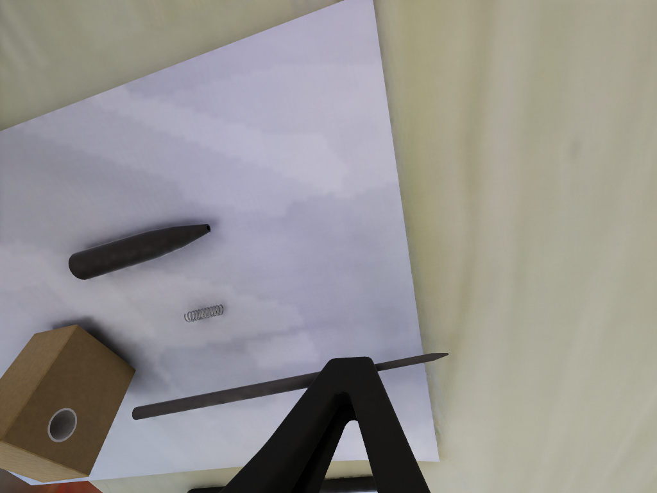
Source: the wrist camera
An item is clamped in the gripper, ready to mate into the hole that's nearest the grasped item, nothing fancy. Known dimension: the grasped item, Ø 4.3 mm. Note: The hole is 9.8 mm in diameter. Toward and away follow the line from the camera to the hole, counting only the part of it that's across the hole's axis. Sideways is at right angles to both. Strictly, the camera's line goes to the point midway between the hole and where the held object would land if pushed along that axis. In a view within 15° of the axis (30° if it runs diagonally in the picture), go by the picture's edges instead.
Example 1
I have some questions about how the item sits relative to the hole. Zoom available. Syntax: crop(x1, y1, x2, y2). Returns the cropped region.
crop(0, 263, 230, 493)
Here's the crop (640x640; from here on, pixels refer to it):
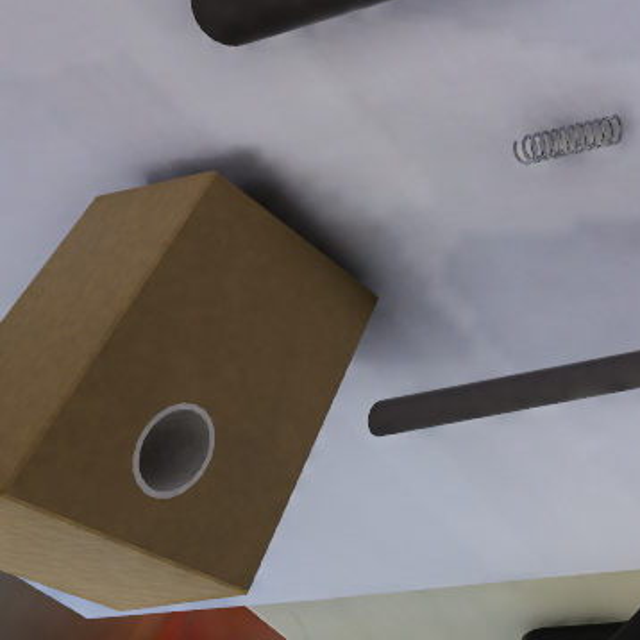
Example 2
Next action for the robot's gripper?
It's lined up and straight, so slide it straight in.
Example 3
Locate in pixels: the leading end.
(380, 418)
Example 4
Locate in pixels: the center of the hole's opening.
(175, 449)
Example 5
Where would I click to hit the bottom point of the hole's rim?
(170, 491)
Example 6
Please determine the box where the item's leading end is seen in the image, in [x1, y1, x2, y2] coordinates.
[367, 399, 392, 436]
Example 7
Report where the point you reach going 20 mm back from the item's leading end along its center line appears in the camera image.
(518, 392)
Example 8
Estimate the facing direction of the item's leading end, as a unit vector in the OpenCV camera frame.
[-0.96, 0.24, 0.14]
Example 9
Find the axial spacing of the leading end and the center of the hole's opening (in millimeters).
30
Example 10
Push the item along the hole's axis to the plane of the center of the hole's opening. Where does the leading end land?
(186, 450)
